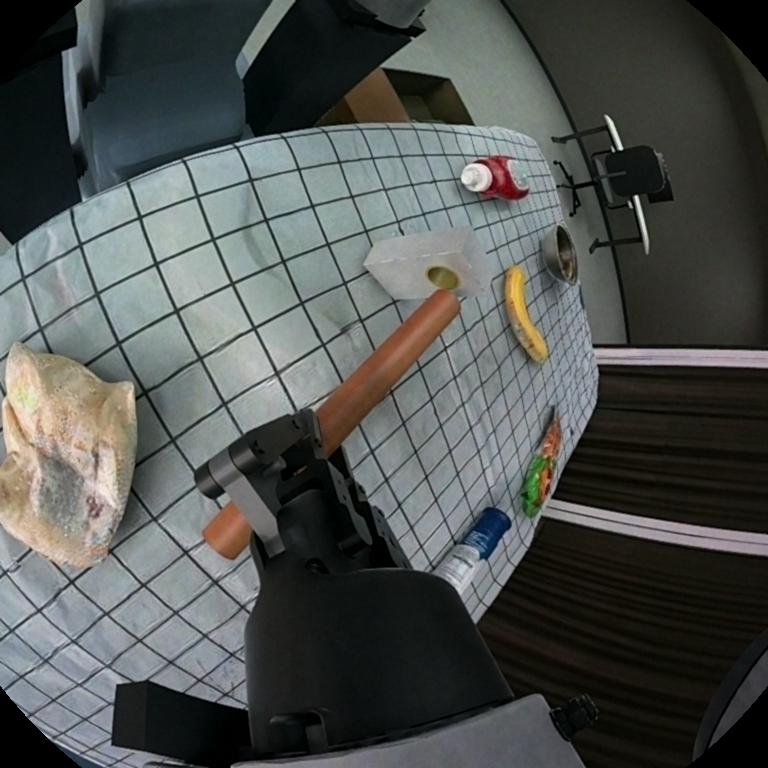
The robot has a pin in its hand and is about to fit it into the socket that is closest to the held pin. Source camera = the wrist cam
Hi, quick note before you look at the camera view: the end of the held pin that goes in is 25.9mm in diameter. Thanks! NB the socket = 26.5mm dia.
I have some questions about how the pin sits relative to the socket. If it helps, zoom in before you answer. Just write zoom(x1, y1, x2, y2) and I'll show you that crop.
zoom(330, 220, 530, 420)
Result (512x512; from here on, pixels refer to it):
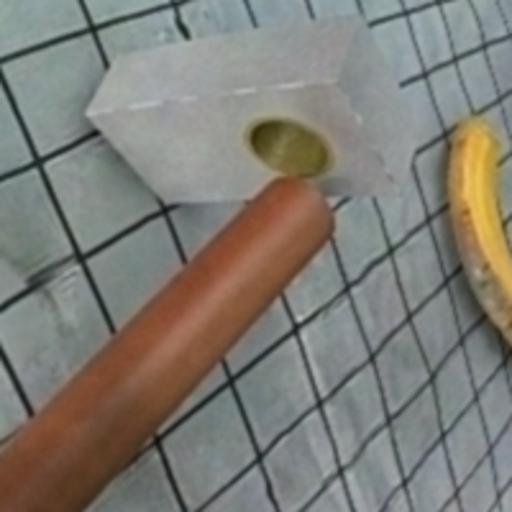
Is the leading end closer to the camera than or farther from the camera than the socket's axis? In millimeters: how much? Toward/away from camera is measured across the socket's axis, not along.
0.7 mm farther
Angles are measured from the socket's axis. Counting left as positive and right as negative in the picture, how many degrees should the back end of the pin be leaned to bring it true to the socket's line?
-18°
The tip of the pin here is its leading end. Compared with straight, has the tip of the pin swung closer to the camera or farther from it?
farther
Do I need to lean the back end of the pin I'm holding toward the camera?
No.
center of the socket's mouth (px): (288, 148)
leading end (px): (301, 208)
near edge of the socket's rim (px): (296, 124)
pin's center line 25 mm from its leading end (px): (257, 254)
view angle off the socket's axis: 54°
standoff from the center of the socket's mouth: 19.8 mm
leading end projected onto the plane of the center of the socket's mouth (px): (318, 161)
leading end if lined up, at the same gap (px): (270, 195)
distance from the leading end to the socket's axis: 10.5 mm
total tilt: 21°
